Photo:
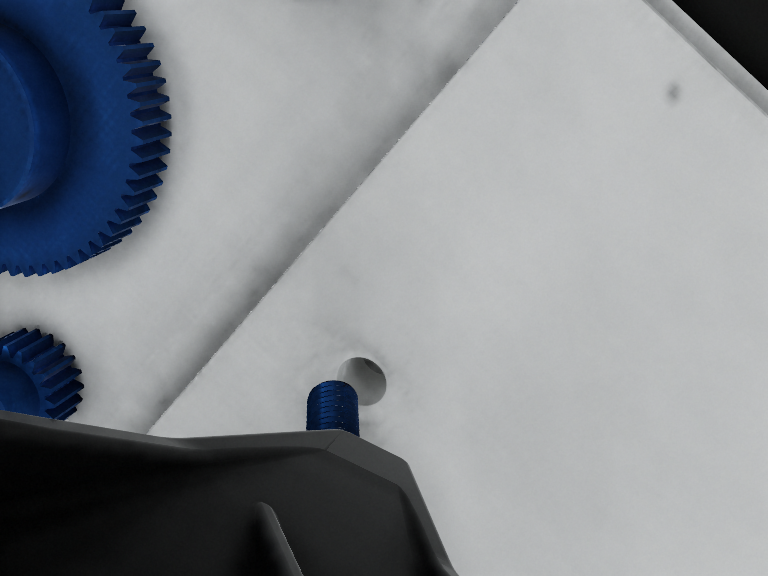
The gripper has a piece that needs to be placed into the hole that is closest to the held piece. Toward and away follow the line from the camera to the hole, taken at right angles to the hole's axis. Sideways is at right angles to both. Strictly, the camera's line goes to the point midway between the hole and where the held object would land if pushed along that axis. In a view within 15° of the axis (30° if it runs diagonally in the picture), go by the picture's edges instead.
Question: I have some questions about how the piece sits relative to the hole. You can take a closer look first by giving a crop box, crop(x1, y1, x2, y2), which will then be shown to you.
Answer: crop(290, 340, 420, 470)
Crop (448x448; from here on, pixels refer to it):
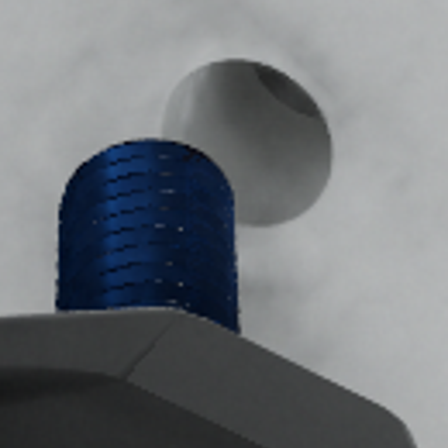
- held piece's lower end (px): [146, 203]
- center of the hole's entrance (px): [245, 144]
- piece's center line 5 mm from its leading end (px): [147, 271]
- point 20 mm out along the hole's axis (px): [103, 324]
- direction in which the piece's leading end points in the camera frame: [-0.05, -0.50, 0.86]
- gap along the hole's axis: 11.1 mm
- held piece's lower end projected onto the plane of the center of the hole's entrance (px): [222, 112]
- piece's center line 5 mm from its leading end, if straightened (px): [108, 249]
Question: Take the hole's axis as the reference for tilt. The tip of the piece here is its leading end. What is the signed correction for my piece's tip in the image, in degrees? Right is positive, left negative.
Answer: 23.1°
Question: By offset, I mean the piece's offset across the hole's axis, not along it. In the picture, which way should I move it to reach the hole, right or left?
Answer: right
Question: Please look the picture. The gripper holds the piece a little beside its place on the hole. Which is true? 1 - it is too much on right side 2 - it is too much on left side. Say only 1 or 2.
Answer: 2
